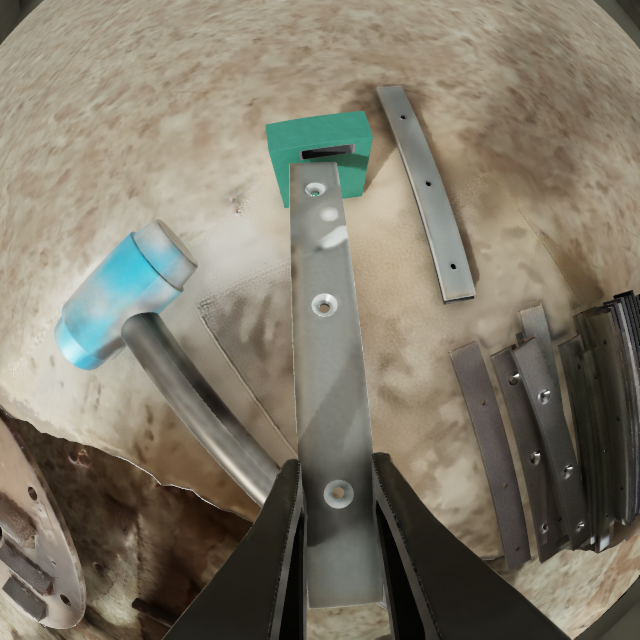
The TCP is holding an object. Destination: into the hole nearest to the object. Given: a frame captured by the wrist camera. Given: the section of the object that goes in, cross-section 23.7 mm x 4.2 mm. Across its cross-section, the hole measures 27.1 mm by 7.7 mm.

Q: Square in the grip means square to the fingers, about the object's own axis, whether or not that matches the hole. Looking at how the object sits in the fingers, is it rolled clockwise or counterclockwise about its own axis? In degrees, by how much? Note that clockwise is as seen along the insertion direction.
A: clockwise, 3°
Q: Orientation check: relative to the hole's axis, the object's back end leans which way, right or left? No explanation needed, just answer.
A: left
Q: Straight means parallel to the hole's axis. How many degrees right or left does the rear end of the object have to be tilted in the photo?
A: 4° right.
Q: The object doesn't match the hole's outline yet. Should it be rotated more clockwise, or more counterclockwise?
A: It should be rotated more counterclockwise.
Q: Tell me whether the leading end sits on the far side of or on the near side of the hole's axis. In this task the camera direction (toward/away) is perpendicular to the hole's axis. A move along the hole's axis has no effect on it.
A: near side
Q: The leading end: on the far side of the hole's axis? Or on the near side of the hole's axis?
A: near side
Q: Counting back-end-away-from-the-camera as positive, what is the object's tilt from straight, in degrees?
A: -17 degrees
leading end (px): (312, 165)
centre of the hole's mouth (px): (327, 151)
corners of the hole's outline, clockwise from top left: (301, 151), (353, 144), (352, 152), (302, 159)
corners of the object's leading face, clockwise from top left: (289, 163), (336, 161), (336, 167), (289, 169)
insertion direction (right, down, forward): [-0.17, -0.98, 0.14]
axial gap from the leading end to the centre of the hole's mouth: 10 mm
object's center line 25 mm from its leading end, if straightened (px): (321, 206)
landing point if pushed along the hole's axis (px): (310, 150)
